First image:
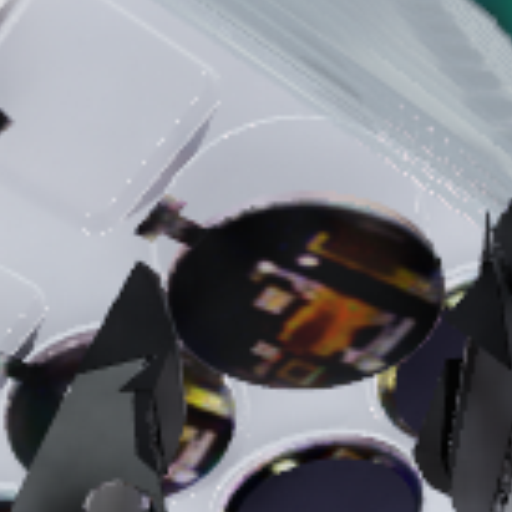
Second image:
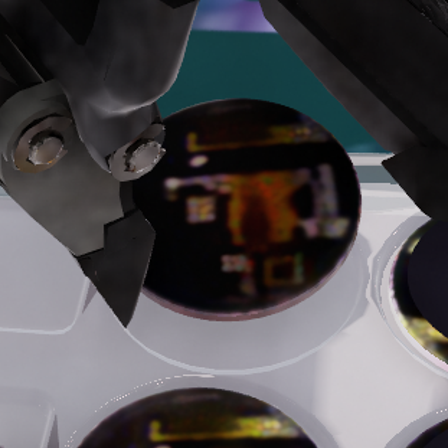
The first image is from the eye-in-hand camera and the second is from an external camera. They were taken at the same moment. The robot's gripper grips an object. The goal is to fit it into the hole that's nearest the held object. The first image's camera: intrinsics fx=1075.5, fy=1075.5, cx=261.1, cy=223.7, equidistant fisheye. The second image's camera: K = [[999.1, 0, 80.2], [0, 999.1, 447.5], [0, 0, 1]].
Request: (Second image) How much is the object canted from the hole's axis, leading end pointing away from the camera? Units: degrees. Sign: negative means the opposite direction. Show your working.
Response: Leading end at x=230, y=211
10 mm back along its center line: x=229, y=177
If it were straight, that would be at x=229, y=167
The difference has a component of 9.0 px towards the camera
At about 3.89 px/mm, that's 9.0 / 3.89 = 2.3 mm
Its tail end leans asin(2.3 / 10) = 13° that way, so its leading end points away from the camera
Final answer: 13

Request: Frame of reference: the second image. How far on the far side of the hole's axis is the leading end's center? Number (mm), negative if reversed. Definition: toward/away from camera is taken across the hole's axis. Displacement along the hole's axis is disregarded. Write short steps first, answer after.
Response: The second image: leading end at x=230, y=211, hole at x=232, y=270
The first image: leading end at x=305, y=292, hole at x=291, y=244
Let g be the gap along the axis, d the offset away from the second image's camera, and s the offset to the right in the second image
s ≈ -0.4 mm
In the second image it looks 10.6 mm out along the axis: 0.7 g + 0.72 d = 10.6
In the first image it looks 8.1 mm out along the axis: 0.57 g - 0.57 d + 0.59 s = 8.1
Solving: g = 14.9 mm, d = 0.3 mm
Final answer: 0.3

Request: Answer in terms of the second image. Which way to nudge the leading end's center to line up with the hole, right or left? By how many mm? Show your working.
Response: Leading end at x=230, y=211, hole at x=232, y=270
Gap along the axis ≈ 14.9 mm
Pushed straight in, it lands at x=230, y=269
Its miss has a component of 2.0 px left
Scale that way ≈ 5.23 px/mm
Offset = 2.0 / 5.23 = 0.4 mm
Final answer: 0.4 mm right

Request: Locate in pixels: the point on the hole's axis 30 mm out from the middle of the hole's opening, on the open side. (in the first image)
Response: x=322, y=352

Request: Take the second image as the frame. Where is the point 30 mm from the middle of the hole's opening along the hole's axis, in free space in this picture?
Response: x=232, y=144

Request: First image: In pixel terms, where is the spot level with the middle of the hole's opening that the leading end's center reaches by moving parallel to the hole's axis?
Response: x=290, y=242

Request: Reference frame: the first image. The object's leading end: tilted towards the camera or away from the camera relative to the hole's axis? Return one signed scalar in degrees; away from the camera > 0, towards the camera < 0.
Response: -9
